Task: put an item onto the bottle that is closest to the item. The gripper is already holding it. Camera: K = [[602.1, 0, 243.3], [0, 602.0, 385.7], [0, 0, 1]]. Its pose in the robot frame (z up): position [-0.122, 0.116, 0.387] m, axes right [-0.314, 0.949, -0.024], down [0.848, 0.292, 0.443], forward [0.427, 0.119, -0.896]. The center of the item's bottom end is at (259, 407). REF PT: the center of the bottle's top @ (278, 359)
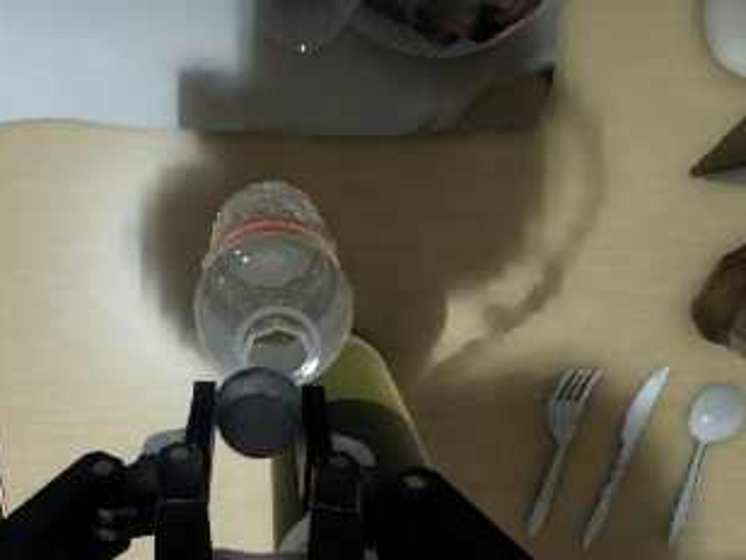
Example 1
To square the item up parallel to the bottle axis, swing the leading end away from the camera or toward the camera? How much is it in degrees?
4° away
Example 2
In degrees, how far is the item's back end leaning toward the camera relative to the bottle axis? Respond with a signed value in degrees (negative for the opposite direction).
-4
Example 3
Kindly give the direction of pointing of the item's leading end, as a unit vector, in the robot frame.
[-0.07, -0.01, -1.00]
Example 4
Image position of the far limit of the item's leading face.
(260, 444)
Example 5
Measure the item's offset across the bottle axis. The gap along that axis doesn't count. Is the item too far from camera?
Yes
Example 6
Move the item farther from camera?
No
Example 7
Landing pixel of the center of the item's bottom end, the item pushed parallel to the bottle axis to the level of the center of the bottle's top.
(259, 386)
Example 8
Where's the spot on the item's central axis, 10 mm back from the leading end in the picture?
(258, 424)
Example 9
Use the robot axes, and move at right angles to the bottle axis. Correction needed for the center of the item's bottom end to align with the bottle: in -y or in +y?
+y
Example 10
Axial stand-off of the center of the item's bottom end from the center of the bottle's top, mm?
15.4 mm
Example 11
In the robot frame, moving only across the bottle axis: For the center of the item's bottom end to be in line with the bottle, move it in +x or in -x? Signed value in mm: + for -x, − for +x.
11.7
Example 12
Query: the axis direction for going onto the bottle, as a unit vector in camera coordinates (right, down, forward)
[0.02, -0.44, 0.90]
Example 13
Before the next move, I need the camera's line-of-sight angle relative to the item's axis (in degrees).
32
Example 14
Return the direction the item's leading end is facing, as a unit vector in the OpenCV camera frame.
[0.03, -0.51, 0.86]
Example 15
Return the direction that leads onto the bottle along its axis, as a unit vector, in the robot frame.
[0.00, 0.00, -1.00]
